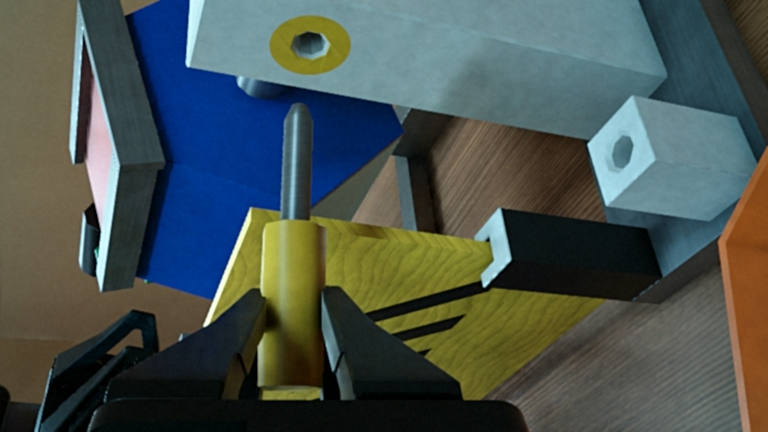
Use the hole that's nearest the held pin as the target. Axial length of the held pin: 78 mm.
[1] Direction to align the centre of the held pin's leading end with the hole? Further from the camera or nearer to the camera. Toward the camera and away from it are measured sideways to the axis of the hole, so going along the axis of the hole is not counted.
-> Further

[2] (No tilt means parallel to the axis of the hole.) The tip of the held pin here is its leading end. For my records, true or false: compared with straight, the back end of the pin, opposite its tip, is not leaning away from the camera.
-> False

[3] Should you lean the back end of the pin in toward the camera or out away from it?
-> toward

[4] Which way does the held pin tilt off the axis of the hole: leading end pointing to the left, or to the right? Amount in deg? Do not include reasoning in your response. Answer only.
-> Right, 4.3°
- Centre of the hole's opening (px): (310, 46)
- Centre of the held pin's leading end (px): (299, 105)
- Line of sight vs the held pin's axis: 63.7°
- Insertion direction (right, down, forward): [-0.09, -0.83, 0.55]
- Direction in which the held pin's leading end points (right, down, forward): [0.00, -0.95, 0.31]

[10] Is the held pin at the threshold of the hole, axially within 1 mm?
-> No
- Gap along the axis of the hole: 34.9 mm
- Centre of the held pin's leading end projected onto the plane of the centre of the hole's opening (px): (295, 19)
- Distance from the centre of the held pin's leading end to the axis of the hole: 12.1 mm
